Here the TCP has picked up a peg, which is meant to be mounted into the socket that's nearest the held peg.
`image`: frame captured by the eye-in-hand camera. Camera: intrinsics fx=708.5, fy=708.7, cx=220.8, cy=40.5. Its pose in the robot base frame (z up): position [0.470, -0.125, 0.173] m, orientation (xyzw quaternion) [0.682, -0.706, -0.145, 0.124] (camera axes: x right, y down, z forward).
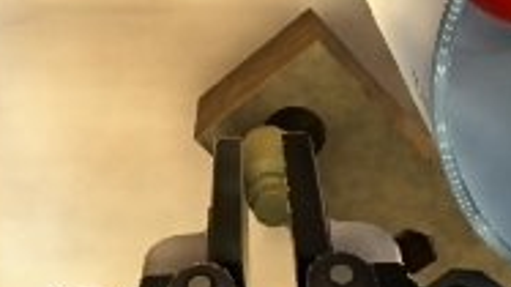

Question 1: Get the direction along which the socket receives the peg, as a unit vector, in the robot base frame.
[0.00, 0.00, -1.00]

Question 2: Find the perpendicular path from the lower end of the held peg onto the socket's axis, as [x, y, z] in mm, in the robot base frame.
[2.6, -6.4, 0.0]

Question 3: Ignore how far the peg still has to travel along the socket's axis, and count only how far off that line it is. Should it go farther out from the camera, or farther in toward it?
Farther in toward the camera, 2.1 mm.

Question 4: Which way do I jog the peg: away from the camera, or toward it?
toward

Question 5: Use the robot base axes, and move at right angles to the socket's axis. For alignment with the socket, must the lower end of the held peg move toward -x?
no

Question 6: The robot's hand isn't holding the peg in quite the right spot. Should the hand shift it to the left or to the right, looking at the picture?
It should shift it to the right.
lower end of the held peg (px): [268, 149]
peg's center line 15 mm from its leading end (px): [270, 183]
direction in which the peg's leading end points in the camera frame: [0.03, -0.34, 0.94]
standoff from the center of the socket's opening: 2.2 mm
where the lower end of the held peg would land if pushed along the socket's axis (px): [267, 145]
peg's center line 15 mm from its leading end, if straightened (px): [270, 184]
